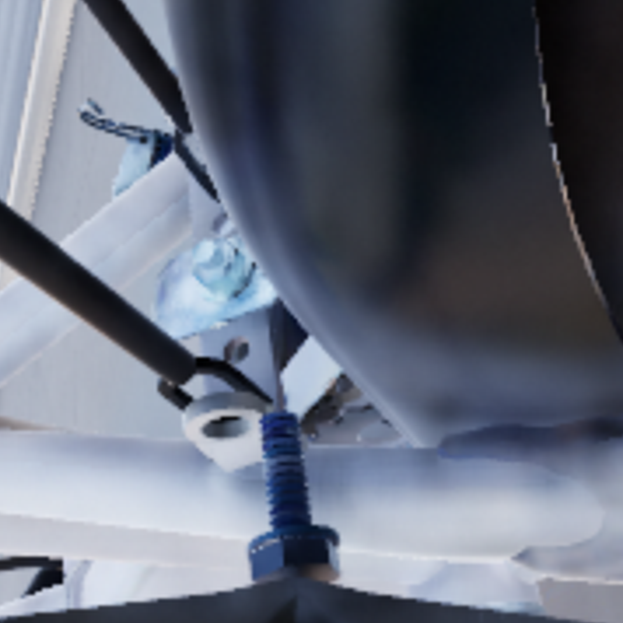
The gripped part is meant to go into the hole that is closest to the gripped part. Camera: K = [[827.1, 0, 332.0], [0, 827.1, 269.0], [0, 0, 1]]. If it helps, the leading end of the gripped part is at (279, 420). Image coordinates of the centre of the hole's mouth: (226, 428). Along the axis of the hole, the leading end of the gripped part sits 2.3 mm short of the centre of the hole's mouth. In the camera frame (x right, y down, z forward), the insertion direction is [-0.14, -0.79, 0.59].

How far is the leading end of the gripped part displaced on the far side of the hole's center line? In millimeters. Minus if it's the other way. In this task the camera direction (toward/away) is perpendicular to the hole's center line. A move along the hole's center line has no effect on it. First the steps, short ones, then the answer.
Leading end at (279, 420), hole at (226, 428)
Gap along the axis ≈ 2.3 mm
Pushed straight in, it lands at (277, 405)
Its miss has a component of 16.5 px nearer to the camera
Scale that way ≈ 3.25 px/mm
Offset = 16.5 / 3.25 = 5.1 mm
Final answer: -5.1

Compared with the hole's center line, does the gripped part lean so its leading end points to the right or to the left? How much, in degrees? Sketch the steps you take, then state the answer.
Leading end at (279, 420)
20 mm back along its center line: (295, 565)
If it were straight, that would be at (295, 565)
The difference has a component of 0.4 px to the right
At about 8.07 px/mm, that's 0.4 / 8.07 = 0.0 mm
Its rear end leans asin(0.0 / 20) = 0° that way
Final answer: 0 degrees
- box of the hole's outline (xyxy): [201, 416, 251, 439]
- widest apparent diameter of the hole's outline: 50 px
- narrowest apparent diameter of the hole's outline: 23 px
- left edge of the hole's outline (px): (201, 430)
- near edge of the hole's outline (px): (225, 416)
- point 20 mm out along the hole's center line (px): (236, 567)
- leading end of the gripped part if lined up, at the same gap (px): (227, 442)
